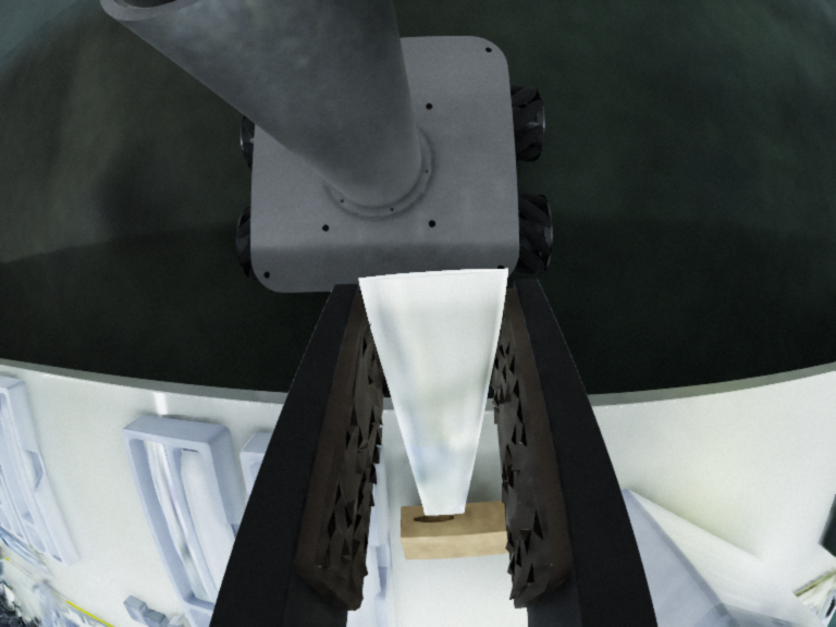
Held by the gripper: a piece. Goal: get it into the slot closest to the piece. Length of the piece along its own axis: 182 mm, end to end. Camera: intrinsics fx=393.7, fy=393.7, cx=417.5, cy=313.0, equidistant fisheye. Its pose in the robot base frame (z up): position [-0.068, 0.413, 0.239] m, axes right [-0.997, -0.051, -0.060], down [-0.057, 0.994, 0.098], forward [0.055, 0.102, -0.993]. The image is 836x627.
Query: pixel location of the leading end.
[444, 513]
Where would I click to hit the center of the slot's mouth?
[433, 518]
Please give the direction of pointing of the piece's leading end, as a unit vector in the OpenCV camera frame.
[0.07, 0.63, 0.77]
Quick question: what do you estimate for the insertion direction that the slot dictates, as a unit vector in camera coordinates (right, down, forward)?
[0.06, 0.84, 0.54]
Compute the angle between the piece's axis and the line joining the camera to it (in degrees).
10°
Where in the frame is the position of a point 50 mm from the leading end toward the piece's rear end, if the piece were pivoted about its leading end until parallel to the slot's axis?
[443, 463]
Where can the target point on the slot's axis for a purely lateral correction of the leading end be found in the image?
[433, 513]
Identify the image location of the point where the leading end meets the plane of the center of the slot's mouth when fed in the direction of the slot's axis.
[444, 518]
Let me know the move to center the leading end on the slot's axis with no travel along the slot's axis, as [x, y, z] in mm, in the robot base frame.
[6.0, 0.5, -0.1]
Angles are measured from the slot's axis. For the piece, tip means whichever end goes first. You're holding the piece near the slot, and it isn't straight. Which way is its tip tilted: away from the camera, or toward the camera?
away
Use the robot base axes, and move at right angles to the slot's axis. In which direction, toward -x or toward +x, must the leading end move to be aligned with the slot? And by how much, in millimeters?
+x, 6 mm
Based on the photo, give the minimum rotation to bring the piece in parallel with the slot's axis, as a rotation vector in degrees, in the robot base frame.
[18, 1, 0]
